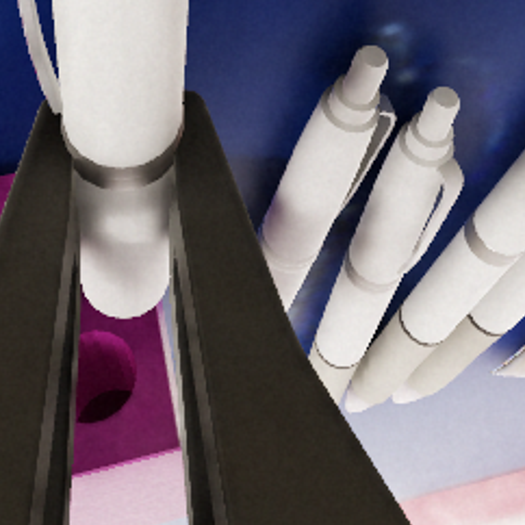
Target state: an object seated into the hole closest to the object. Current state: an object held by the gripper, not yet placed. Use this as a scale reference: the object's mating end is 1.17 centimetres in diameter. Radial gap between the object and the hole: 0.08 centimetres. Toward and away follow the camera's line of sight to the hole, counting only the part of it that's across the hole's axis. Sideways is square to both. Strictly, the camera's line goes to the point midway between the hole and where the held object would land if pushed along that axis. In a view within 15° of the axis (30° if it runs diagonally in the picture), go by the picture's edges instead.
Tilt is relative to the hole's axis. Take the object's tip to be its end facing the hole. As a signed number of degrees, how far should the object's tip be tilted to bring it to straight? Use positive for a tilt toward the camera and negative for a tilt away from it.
+6.4°
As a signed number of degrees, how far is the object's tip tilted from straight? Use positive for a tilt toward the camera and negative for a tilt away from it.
-6.4°
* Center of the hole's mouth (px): [92, 375]
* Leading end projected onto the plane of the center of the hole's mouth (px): [148, 354]
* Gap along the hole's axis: 26.9 mm
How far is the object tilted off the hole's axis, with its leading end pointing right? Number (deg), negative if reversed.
-4.6
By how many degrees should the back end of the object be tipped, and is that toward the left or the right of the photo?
4.6°, toward the left.
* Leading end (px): [125, 273]
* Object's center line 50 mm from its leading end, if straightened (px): [58, 36]
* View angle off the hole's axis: 22.3°
